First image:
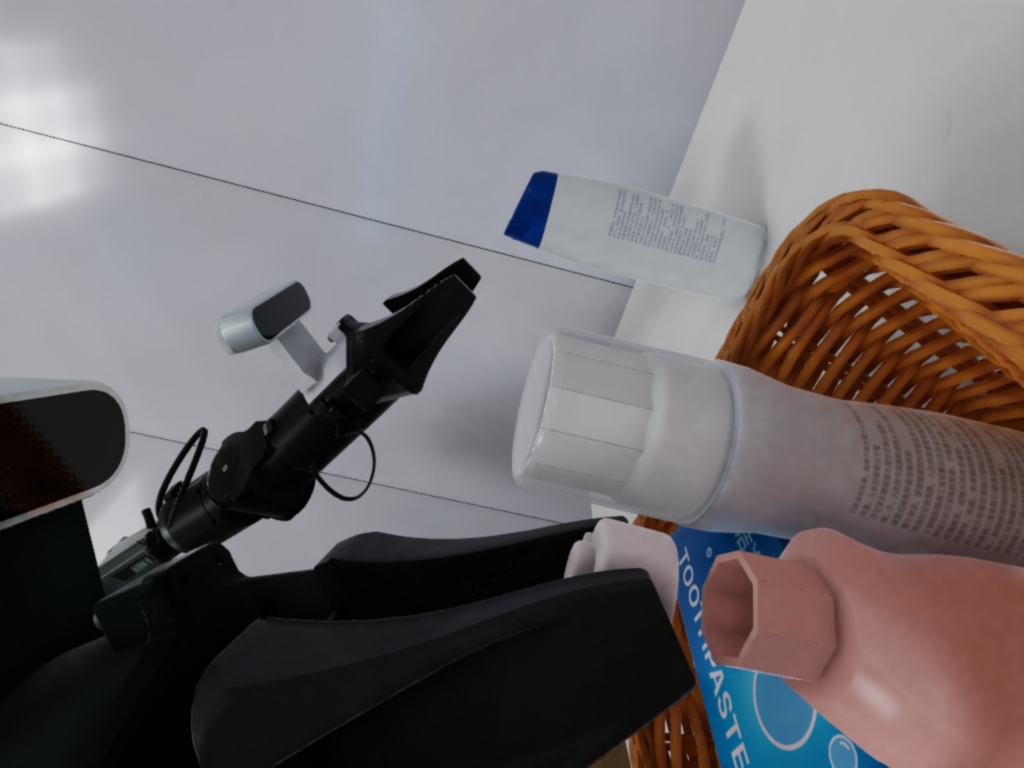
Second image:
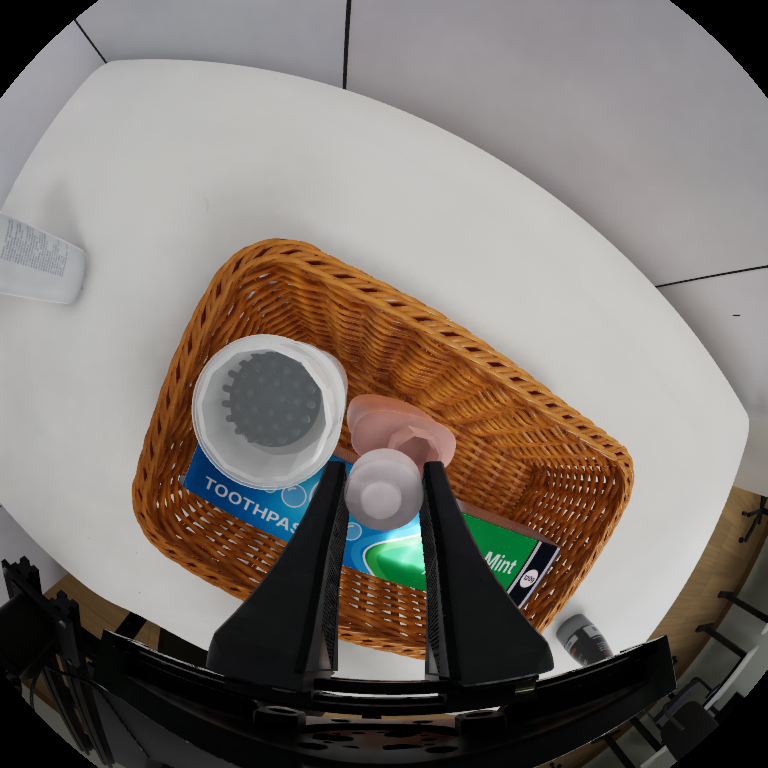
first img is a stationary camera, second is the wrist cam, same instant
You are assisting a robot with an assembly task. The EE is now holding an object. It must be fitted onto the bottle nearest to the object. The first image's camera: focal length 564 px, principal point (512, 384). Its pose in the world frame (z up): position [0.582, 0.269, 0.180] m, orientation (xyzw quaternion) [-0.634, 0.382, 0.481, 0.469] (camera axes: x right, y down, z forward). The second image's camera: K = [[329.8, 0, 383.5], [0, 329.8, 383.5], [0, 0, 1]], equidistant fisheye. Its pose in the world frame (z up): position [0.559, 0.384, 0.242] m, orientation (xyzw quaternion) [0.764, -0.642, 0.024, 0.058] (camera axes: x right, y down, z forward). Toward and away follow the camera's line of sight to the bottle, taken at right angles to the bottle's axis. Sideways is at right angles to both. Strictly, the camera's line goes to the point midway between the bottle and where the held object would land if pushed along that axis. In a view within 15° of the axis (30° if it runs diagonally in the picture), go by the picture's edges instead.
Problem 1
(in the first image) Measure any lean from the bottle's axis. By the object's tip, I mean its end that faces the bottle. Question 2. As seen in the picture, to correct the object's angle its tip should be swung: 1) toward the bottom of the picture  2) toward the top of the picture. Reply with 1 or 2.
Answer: 2
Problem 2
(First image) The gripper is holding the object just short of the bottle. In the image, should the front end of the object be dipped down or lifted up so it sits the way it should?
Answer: up
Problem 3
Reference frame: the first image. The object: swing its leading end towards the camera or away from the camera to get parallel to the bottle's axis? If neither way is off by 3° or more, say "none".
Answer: Away
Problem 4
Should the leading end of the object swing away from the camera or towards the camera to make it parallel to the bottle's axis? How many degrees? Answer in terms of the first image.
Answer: Away, 8°
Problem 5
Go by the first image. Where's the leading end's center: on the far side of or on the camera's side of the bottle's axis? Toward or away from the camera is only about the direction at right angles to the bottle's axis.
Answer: Far side
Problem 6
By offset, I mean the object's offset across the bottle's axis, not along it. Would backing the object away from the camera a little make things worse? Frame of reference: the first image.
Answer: Yes
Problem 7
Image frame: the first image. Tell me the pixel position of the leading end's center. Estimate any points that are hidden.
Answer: (658, 598)
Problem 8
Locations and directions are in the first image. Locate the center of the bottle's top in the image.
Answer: (727, 607)
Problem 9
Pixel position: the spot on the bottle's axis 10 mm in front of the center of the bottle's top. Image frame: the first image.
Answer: (674, 597)
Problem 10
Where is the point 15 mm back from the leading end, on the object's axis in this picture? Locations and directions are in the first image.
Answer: (585, 578)
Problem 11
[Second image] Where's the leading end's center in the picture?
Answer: (384, 481)
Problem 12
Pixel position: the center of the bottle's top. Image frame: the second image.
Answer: (417, 458)
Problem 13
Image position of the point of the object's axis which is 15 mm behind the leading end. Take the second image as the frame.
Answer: (383, 497)
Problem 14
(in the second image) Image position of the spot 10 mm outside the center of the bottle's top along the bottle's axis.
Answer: (423, 466)
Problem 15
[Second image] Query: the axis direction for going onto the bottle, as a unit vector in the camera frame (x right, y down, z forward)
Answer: [-0.11, -0.06, 0.99]
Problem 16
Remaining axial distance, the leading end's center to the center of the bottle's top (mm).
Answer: 6.6 mm
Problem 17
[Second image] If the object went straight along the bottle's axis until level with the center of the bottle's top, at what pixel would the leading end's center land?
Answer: (382, 475)
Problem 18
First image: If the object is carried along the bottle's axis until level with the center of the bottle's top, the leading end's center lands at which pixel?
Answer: (689, 604)
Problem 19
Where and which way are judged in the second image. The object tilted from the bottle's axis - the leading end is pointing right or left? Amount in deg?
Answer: Right, 7°
